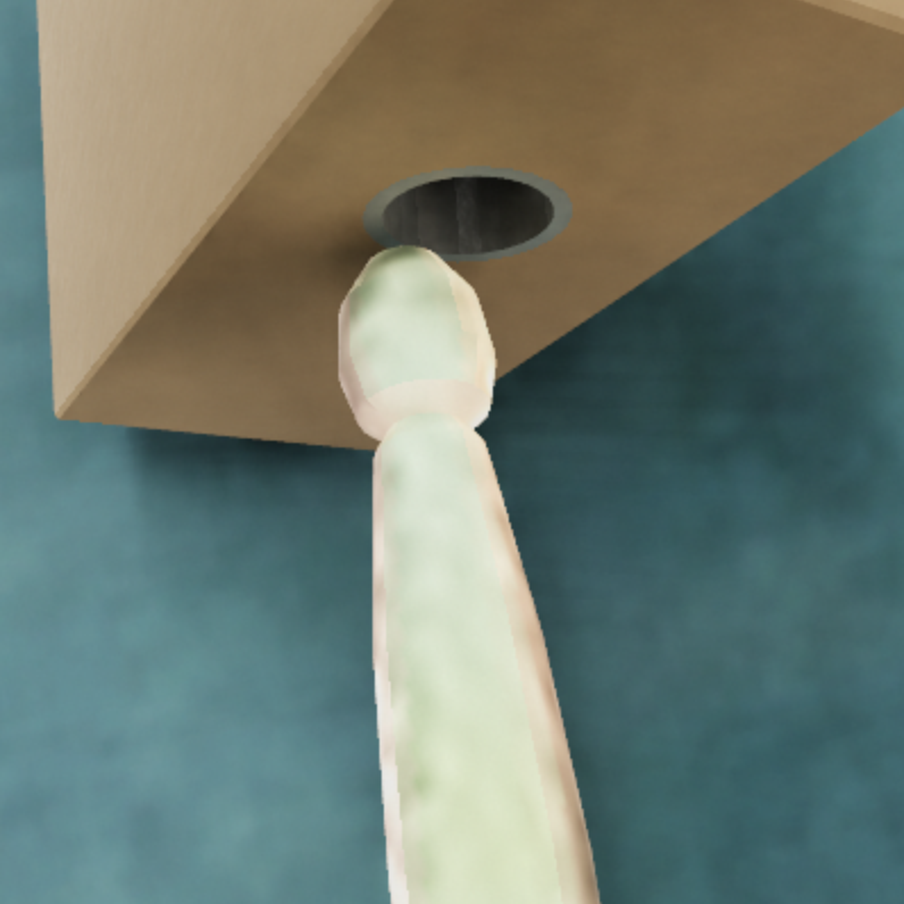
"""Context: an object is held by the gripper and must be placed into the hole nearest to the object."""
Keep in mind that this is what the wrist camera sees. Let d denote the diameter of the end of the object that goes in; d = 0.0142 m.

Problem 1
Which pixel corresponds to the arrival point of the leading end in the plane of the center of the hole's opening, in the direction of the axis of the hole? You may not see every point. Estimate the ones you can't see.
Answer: (399,238)
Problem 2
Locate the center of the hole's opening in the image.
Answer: (468,217)
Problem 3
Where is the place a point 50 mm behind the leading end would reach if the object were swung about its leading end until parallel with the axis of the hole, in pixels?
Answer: (438,807)
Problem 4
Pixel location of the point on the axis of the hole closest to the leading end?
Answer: (469,232)
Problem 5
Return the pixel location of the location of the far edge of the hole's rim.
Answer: (469,254)
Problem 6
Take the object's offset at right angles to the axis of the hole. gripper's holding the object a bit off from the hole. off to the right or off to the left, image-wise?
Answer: to the left
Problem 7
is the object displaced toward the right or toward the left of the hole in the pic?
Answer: toward the left
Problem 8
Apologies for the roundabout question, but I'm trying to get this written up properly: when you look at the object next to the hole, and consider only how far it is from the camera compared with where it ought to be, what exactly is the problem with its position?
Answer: It's too far from the camera
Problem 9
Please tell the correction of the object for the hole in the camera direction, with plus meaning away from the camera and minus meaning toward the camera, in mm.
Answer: -3 mm
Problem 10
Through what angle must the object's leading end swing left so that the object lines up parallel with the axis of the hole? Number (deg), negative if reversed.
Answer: -4.1
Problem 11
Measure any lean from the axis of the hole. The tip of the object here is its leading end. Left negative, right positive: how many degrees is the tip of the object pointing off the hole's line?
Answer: -4.1°
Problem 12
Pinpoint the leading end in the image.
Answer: (400,252)
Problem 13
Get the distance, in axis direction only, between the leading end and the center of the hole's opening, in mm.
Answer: 1 mm
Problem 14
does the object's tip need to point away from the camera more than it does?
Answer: no
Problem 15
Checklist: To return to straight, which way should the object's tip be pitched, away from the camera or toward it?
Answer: The tip should be pitched 9.8° toward the camera.
